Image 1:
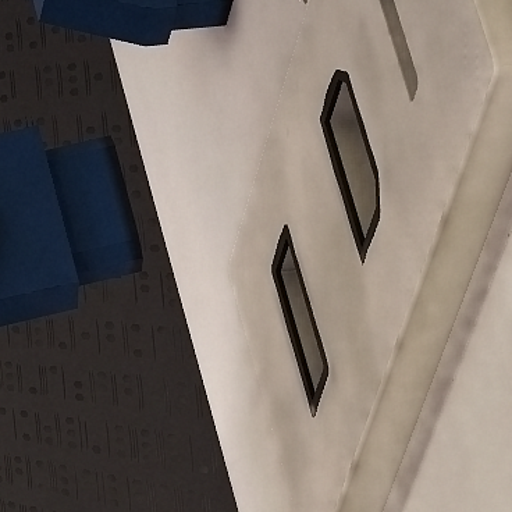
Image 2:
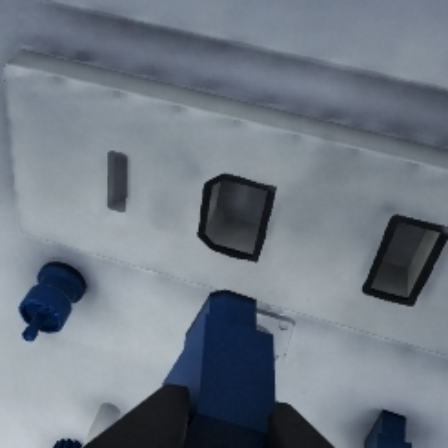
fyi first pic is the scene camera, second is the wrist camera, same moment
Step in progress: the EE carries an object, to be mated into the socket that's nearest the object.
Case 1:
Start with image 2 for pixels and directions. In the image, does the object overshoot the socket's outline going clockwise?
Yes.
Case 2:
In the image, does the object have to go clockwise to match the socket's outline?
No.
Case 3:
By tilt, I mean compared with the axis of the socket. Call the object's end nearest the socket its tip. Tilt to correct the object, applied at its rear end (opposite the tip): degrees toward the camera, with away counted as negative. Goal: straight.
-2°
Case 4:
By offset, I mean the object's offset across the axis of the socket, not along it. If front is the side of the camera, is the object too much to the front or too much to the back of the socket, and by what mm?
Too much to the front, 1 mm.
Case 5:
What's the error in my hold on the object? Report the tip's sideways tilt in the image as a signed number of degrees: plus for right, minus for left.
-11°
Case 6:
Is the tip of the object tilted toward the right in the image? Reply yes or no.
no
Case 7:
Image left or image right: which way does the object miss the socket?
Image right
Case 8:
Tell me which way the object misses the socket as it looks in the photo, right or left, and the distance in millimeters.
Right, 4 millimeters
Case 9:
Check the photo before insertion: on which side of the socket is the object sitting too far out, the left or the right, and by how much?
The right, 4 mm
